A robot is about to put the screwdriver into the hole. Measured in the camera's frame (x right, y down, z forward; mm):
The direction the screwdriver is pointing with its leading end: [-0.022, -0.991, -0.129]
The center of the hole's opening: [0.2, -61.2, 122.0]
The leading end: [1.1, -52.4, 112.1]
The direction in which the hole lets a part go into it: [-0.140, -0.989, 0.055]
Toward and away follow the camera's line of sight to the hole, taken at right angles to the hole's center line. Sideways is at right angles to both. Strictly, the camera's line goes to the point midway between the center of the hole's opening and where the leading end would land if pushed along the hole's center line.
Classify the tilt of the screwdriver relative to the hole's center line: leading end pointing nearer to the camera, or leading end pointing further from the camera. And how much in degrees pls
nearer, 10°

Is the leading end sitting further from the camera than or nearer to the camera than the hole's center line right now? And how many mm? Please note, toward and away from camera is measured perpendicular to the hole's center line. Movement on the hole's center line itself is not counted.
nearer, 9.3 mm

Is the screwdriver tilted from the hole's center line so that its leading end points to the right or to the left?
right
